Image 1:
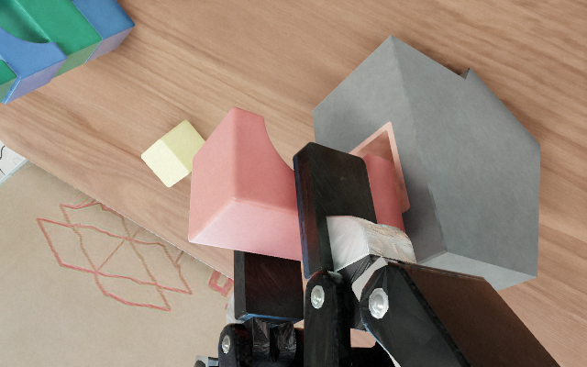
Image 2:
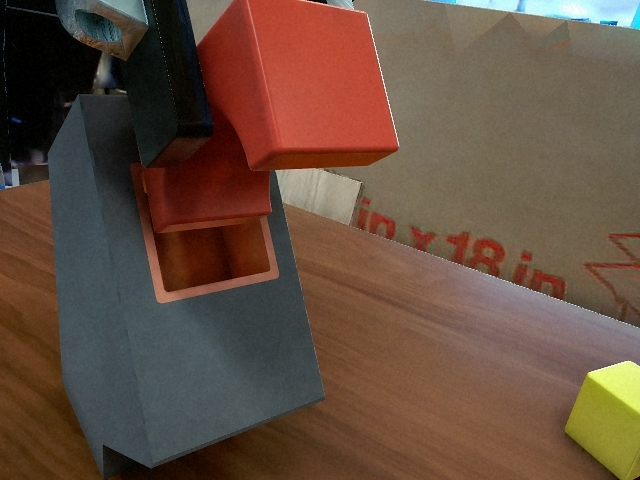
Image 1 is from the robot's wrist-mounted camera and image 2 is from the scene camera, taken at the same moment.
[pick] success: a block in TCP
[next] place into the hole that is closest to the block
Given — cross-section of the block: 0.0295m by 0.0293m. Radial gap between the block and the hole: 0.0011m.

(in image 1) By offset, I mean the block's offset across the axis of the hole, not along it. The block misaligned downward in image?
Yes
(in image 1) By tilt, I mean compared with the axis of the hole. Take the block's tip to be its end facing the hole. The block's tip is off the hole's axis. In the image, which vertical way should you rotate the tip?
Down
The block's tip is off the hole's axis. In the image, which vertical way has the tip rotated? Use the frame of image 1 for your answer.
Up
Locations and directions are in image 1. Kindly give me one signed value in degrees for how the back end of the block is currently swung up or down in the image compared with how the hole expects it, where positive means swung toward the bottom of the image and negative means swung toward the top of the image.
+1.9°
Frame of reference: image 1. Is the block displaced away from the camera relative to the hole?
No
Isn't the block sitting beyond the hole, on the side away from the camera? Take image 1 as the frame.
No
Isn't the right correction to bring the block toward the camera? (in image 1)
No
